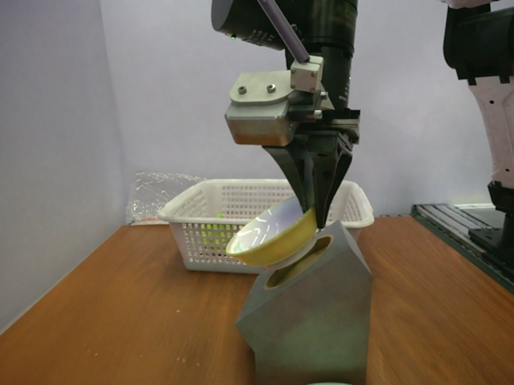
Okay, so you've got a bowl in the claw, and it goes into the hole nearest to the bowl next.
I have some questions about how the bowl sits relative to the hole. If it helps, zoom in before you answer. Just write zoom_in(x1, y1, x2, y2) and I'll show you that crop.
zoom_in(240, 170, 380, 310)
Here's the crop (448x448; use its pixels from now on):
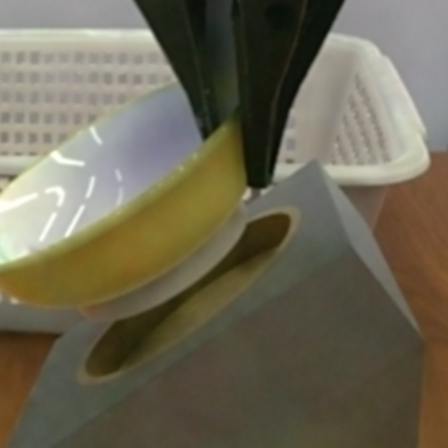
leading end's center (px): (163, 258)
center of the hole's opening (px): (186, 291)
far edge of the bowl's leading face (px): (144, 232)
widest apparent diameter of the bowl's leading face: 195 px
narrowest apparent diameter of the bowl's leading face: 71 px
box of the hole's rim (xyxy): [84, 213, 291, 376]
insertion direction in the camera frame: [0.61, 0.79, -0.02]
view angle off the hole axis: 77°
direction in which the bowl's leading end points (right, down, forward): [0.54, 0.83, 0.16]
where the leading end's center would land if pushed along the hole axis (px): (186, 288)

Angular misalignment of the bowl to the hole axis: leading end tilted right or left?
left

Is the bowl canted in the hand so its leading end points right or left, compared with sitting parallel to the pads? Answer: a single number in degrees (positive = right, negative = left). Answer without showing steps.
30

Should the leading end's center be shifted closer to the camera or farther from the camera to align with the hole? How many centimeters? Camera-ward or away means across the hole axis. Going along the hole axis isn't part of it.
Can't tell exactly from this view: somewhere between 0.90 cm closer and 0.20 cm farther. A closer look or another angle would help.

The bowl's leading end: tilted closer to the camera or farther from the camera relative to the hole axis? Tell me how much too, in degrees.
farther, 10°
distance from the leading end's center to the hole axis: 0.40 cm
